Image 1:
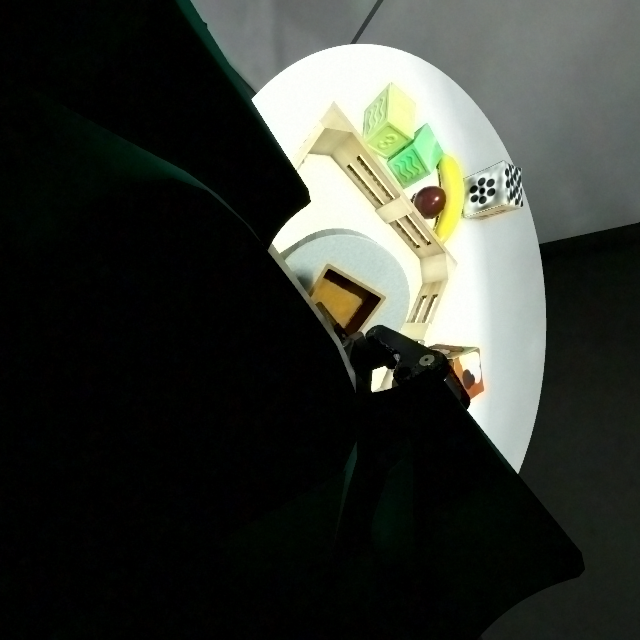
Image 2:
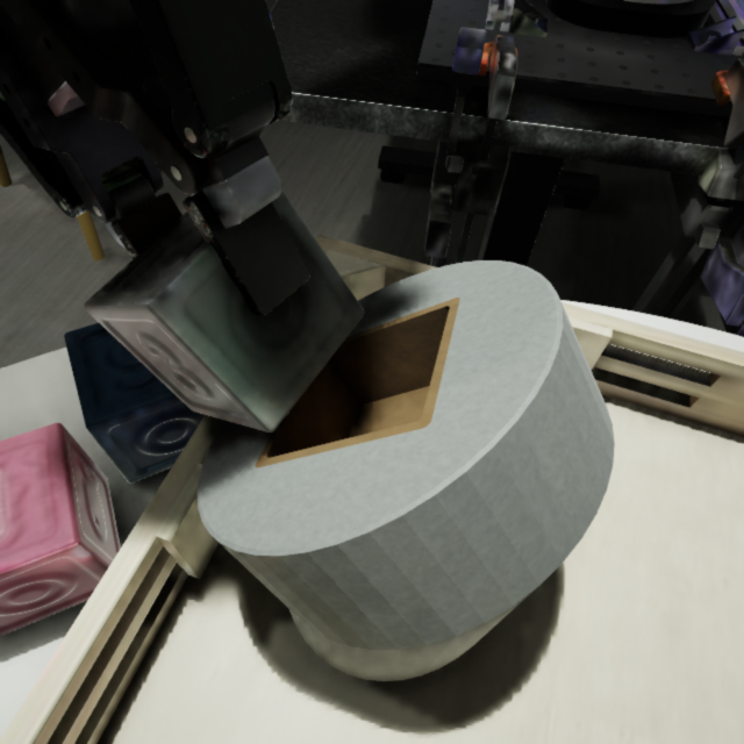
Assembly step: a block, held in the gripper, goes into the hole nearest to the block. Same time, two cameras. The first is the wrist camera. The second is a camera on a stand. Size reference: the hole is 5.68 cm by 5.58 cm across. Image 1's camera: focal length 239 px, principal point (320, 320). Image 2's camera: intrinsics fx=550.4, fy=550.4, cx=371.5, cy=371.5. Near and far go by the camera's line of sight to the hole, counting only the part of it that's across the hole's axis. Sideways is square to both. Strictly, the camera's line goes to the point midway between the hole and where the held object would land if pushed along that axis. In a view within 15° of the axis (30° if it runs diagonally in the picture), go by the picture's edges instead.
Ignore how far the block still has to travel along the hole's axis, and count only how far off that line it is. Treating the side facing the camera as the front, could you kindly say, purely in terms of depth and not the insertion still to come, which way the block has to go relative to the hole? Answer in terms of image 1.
Toward the front

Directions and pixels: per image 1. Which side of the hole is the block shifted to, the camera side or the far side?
The far side, 21.5 mm.

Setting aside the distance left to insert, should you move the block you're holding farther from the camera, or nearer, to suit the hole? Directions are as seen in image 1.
Nearer

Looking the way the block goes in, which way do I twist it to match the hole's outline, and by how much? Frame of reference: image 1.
Counterclockwise, 25°

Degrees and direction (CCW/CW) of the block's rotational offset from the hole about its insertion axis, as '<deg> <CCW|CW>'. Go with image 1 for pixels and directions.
25 CW

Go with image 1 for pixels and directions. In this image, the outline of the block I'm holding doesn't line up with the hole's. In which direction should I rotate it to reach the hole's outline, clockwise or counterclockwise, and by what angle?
Counterclockwise, 25°.

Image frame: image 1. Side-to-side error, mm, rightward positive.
-26.6 mm

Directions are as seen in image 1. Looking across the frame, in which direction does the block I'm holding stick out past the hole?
To the left.

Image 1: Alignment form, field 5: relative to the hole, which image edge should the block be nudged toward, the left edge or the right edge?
Right edge

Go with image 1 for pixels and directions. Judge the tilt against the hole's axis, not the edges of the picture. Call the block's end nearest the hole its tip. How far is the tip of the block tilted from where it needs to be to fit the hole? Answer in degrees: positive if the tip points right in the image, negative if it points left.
-6°

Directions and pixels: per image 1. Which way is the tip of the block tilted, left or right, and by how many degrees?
Left, 6 degrees

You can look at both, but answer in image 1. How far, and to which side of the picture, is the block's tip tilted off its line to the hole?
6° to the left

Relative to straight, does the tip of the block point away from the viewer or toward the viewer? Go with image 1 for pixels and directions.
toward

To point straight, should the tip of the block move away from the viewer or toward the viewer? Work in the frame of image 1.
away
